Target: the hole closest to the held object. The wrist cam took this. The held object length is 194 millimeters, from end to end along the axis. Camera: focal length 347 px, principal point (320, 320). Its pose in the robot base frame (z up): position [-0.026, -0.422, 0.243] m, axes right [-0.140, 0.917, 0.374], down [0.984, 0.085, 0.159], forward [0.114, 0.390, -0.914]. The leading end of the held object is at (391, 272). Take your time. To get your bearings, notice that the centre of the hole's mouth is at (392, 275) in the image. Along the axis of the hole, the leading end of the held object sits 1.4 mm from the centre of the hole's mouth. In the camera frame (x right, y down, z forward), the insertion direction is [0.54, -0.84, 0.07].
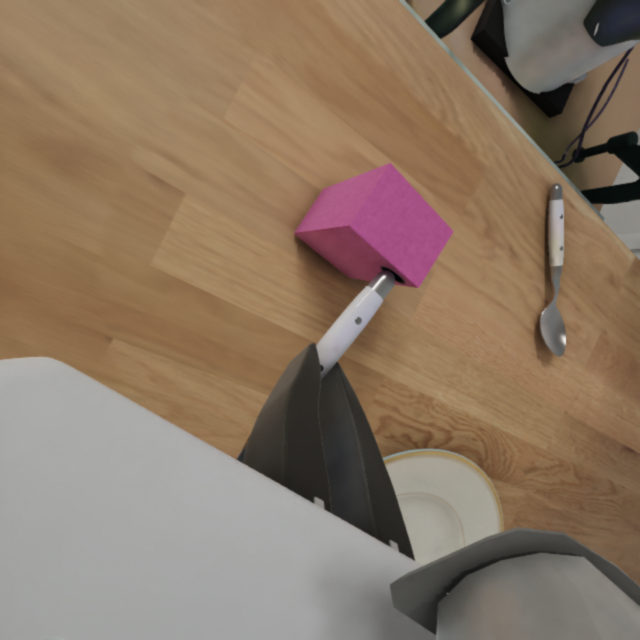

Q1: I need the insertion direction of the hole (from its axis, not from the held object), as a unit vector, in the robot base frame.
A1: [-0.89, 0.45, 0.00]
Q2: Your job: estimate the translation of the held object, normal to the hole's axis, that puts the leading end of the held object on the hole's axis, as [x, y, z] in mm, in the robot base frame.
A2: [2.1, 4.2, -5.5]
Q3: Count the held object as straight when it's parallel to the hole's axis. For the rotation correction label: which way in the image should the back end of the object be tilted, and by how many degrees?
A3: Right, 7°
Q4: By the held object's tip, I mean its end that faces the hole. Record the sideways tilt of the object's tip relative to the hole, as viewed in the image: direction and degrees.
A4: Right, 7°
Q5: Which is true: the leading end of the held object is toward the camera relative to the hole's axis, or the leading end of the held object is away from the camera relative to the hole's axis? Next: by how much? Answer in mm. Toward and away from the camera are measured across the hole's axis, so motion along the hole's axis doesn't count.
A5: 7 mm toward
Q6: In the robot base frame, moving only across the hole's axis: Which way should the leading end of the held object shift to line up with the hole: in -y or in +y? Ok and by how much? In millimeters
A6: 4 mm +y
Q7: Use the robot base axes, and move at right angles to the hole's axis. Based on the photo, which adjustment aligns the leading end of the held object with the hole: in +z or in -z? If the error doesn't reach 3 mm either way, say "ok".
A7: -z
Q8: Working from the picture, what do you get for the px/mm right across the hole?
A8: 1.7
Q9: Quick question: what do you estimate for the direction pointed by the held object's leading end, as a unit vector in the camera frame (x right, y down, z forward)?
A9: [0.63, -0.77, 0.10]
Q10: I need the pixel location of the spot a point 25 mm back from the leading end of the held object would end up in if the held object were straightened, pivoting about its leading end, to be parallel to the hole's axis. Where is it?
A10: (367, 310)
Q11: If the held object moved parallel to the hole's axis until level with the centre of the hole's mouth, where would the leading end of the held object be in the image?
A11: (392, 270)
